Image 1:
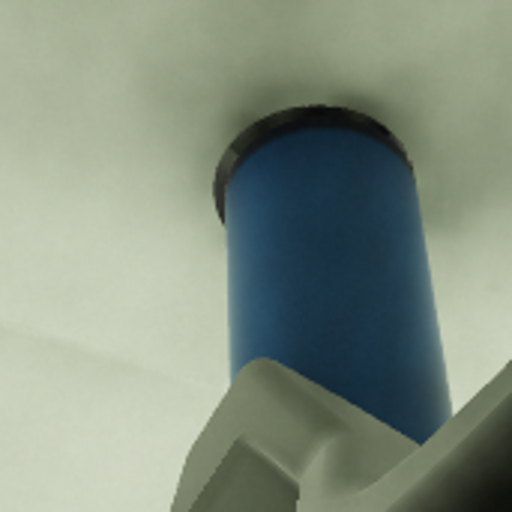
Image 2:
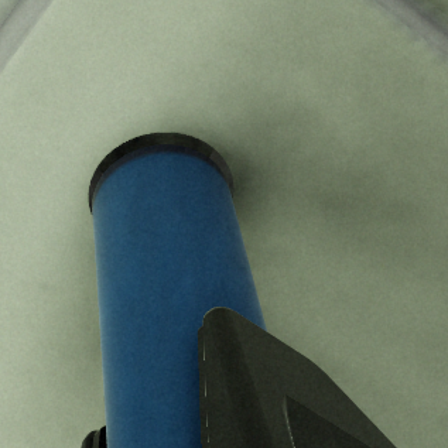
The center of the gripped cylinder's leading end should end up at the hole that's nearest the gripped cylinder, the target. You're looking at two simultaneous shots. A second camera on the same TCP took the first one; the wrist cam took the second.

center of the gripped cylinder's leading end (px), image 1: [320, 192]
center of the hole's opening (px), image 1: [314, 190]
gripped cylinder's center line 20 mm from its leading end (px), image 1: [333, 344]
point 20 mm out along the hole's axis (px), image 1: [327, 342]
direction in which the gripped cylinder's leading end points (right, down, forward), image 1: [-0.01, -0.58, 0.81]
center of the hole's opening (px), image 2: [161, 195]
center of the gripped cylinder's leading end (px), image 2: [161, 201]
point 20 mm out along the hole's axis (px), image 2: [179, 308]
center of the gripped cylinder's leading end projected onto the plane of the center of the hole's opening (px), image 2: [160, 199]
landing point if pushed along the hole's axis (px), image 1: [320, 189]
